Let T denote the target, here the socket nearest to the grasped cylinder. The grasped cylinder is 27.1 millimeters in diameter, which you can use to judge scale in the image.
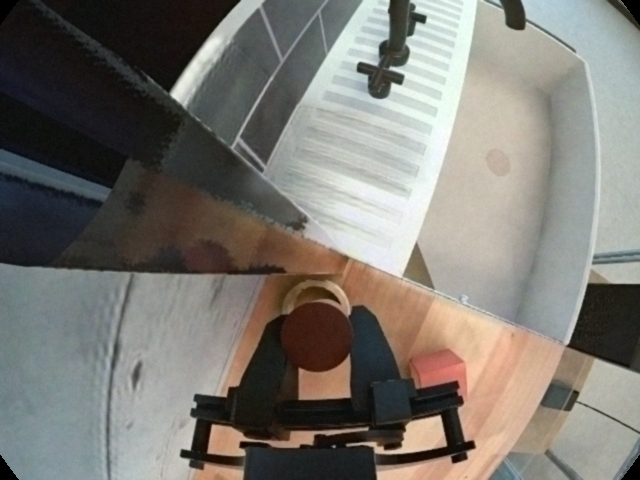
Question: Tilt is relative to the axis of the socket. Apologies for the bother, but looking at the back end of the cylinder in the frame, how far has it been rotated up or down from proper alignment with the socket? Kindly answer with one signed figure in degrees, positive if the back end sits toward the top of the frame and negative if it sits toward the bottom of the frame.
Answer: +6°
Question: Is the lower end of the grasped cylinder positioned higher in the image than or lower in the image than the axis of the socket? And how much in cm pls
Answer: 0.35 cm lower
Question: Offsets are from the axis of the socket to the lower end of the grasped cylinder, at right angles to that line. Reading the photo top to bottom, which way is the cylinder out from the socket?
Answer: Toward the bottom
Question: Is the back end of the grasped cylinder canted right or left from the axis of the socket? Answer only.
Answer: Right
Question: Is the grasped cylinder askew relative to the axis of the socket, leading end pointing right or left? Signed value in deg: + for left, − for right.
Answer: +3
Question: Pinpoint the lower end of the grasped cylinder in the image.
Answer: (324, 323)
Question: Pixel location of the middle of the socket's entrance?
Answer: (314, 313)
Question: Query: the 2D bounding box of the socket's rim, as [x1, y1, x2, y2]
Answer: [287, 286, 342, 339]
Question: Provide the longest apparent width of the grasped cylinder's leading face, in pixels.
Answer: 49
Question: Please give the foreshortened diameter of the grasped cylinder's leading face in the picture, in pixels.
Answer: 47
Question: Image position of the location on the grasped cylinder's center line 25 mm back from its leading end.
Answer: (321, 328)
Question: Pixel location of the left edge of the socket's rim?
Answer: (287, 312)
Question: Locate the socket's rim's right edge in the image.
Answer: (342, 314)
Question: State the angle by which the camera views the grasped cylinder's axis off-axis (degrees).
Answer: 7
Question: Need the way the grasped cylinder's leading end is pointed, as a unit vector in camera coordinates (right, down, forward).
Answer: [0.07, 0.20, 0.98]
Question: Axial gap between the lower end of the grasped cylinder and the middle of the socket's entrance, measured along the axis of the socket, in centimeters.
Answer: Hard to tell from nearly end-on: roughly 0.50 to 2.20 cm. A look from the side would settle it.
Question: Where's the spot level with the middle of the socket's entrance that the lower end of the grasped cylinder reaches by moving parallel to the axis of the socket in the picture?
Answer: (326, 319)
